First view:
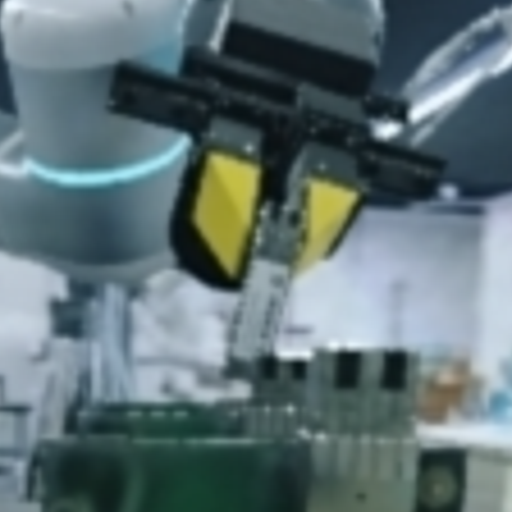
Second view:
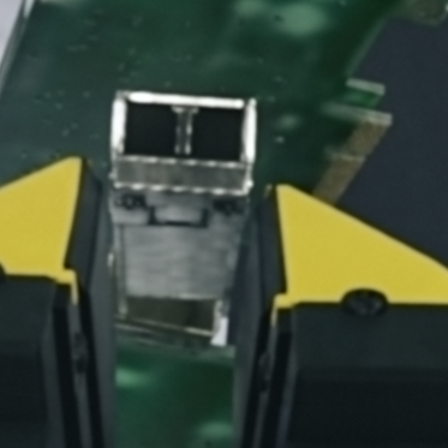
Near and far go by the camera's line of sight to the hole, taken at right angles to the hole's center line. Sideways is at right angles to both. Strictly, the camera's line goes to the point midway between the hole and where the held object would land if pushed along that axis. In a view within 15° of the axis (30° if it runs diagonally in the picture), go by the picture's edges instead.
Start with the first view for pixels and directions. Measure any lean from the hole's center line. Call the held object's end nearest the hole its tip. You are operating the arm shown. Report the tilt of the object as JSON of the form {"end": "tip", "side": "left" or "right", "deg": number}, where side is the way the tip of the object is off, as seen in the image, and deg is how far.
{"end": "tip", "side": "left", "deg": 12}
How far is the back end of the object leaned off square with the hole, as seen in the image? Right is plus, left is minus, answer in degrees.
12°
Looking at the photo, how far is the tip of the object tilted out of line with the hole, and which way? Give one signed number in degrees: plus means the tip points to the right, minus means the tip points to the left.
-12°
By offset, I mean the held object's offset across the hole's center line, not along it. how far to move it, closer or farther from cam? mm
closer, 1.5 mm
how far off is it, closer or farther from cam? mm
farther, 1.5 mm
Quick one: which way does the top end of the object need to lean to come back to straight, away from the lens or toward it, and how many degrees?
Toward the lens, 16°
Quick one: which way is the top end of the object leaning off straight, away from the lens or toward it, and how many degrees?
Away from the lens, 16°
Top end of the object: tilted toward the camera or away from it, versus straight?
Away
